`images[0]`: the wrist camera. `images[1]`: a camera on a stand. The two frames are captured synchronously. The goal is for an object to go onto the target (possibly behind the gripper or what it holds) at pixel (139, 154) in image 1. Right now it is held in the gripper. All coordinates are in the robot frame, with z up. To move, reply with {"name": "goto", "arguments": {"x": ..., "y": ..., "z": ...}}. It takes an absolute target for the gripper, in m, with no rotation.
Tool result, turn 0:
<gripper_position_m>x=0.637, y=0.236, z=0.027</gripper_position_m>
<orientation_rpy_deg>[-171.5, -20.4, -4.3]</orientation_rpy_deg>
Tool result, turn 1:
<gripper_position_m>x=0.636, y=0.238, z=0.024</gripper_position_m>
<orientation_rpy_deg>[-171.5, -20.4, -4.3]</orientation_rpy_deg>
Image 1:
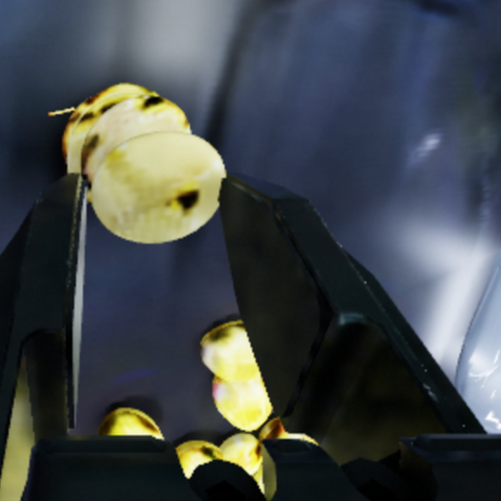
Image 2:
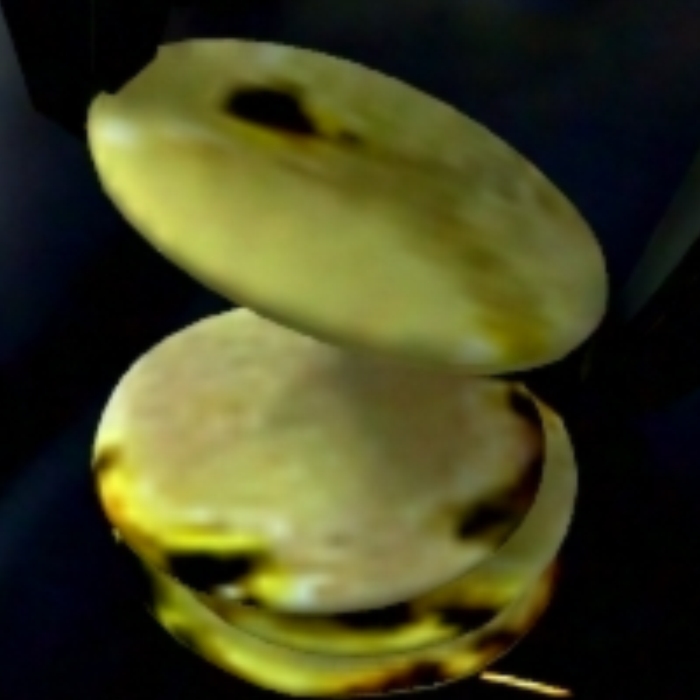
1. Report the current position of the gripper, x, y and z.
x=0.636, y=0.238, z=0.024
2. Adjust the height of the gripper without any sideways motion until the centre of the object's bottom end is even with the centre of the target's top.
{"name": "goto", "arguments": {"x": 0.636, "y": 0.238, "z": 0.008}}
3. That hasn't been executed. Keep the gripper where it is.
{"name": "goto", "arguments": {"x": 0.636, "y": 0.238, "z": 0.024}}
